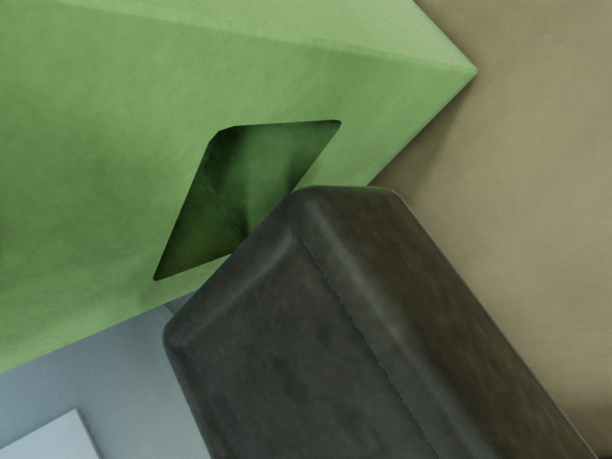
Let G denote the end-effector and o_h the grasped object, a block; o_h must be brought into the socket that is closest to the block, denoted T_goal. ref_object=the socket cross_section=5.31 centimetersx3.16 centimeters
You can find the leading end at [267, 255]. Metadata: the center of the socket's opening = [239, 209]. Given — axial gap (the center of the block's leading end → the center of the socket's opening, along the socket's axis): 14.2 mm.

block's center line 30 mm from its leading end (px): [348, 396]
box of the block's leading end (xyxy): [155, 176, 383, 328]
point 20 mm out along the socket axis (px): [285, 282]
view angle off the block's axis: 74°
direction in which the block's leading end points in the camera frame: [-0.51, -0.81, 0.28]
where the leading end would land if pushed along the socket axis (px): [232, 201]
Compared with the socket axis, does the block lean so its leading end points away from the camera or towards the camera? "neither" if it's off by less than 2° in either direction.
away
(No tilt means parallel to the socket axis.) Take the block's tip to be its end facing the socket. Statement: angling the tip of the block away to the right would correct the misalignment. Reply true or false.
false
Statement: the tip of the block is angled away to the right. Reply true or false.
true
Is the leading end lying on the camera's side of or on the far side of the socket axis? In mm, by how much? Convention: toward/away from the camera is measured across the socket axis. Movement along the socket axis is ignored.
camera's side, 5.7 mm
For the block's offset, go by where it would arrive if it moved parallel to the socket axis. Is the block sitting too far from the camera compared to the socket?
No
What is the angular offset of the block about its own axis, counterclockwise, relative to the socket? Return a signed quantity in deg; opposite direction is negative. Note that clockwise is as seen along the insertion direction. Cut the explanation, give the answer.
-12
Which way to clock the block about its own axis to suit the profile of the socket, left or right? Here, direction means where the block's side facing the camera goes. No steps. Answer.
left
